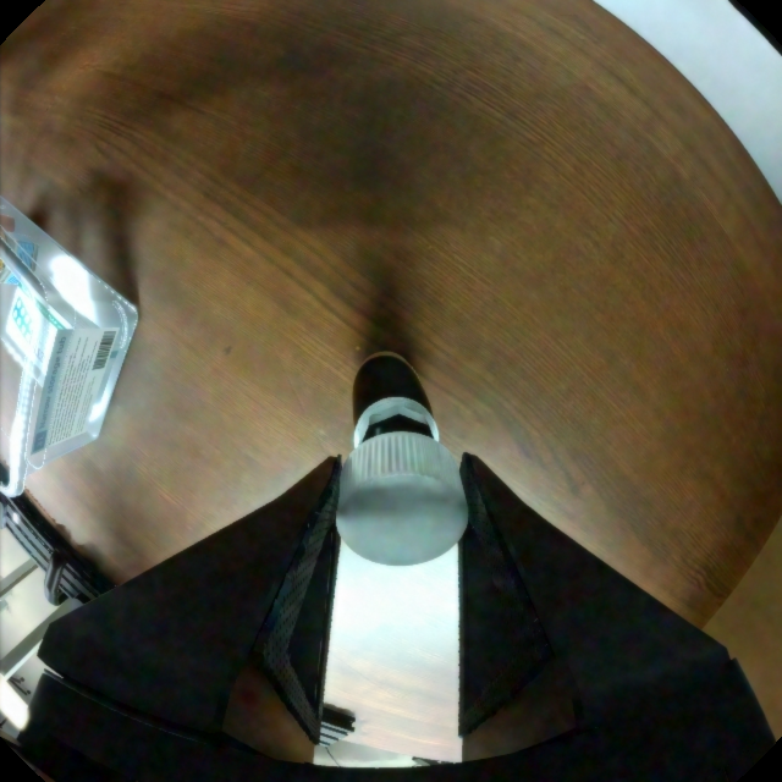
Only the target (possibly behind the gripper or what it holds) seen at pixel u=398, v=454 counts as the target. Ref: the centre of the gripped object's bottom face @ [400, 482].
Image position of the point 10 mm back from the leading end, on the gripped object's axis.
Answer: [401, 508]
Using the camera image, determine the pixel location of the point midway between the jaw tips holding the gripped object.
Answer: [400, 480]
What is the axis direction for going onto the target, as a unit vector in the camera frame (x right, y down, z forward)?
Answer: [-0.02, -0.16, 0.99]
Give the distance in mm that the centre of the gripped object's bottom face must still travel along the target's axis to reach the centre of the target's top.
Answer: 17.2 mm
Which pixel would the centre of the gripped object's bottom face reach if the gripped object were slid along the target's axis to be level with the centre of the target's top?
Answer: [397, 459]
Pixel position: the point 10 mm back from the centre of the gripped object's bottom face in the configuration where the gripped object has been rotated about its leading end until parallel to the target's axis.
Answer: [402, 499]
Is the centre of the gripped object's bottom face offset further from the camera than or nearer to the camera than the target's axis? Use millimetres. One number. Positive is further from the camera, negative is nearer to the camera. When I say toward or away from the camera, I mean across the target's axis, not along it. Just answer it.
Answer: 1.6
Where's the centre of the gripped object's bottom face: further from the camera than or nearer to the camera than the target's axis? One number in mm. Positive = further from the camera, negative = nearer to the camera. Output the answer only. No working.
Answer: 1.6
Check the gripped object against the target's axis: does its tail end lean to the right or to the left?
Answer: left
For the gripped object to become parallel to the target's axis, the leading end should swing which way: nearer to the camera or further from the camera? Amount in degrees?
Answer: 14° further
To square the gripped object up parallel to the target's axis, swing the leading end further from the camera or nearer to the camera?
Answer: further
